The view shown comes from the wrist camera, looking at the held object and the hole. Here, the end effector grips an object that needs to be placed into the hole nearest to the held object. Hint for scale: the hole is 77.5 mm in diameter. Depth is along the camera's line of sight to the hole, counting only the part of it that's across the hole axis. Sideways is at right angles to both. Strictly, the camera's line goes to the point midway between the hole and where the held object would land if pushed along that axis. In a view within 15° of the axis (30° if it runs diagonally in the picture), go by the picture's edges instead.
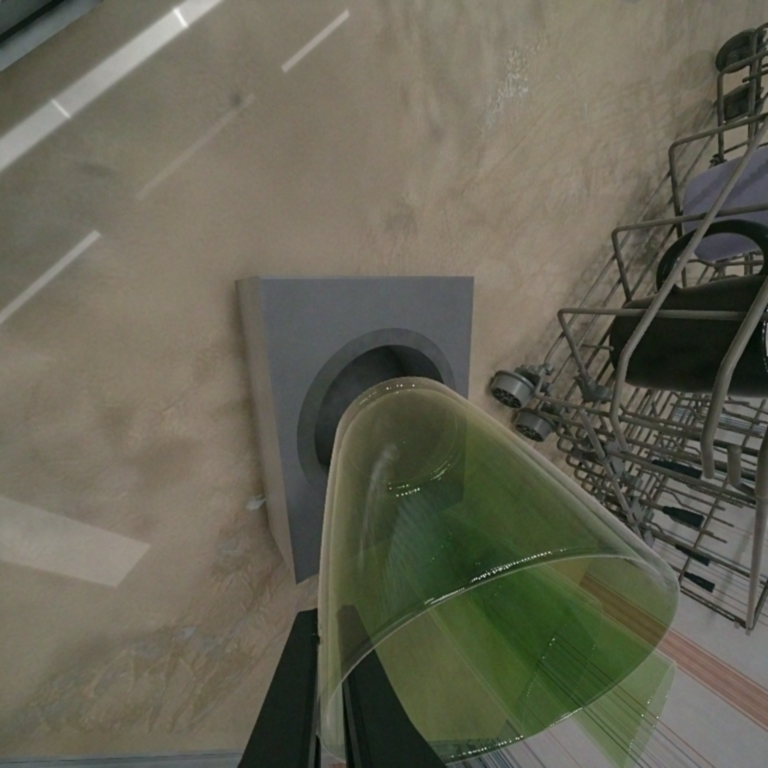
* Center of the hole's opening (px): (389, 423)
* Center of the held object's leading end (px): (402, 436)
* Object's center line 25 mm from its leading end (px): (418, 472)
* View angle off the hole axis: 40 degrees
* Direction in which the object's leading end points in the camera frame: [-0.21, -0.43, 0.88]
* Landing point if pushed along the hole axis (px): (387, 427)
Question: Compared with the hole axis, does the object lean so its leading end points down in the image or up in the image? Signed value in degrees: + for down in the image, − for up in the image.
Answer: -21
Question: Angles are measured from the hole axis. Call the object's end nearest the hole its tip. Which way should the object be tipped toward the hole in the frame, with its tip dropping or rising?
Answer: dropping
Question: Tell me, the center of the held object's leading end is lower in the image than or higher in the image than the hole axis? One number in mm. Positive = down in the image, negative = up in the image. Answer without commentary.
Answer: 2.3
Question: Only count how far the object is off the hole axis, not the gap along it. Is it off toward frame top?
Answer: No
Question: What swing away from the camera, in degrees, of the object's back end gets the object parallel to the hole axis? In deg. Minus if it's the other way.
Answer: 11
